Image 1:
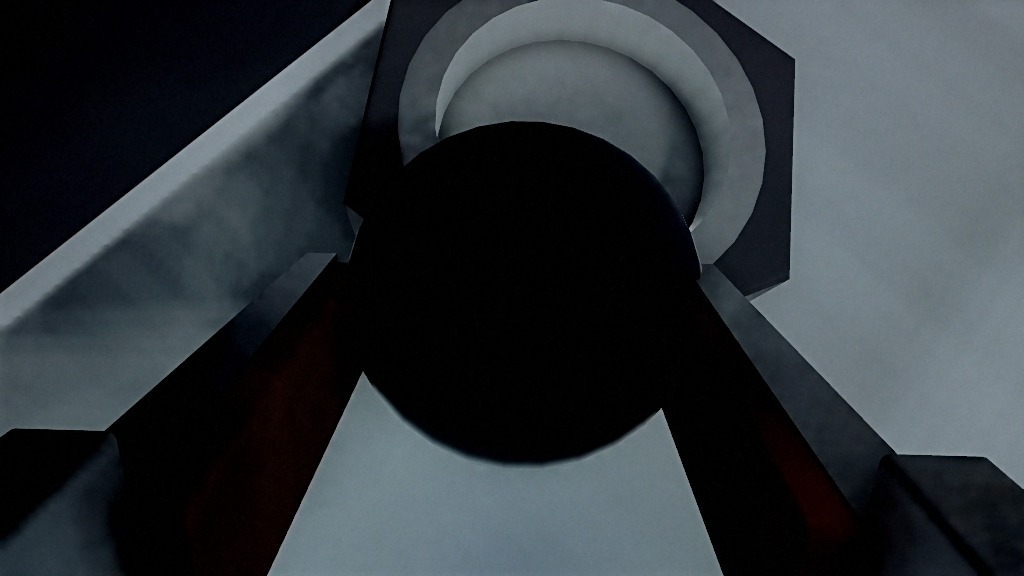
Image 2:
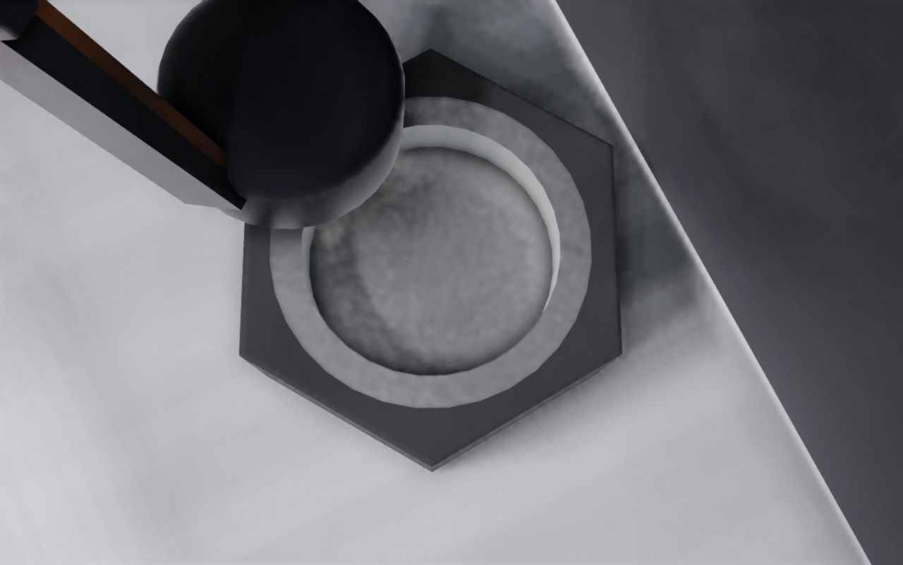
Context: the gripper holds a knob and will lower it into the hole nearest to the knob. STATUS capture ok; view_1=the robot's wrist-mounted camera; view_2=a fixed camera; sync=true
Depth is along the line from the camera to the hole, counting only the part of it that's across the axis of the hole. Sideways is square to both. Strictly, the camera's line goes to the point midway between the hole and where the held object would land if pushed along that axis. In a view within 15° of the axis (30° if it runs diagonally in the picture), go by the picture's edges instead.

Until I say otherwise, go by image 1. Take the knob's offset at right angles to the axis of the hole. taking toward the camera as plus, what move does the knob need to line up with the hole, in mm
-35.7 mm
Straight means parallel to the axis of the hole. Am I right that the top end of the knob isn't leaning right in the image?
Yes
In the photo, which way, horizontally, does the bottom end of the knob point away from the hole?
Right
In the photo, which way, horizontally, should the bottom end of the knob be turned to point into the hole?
Left
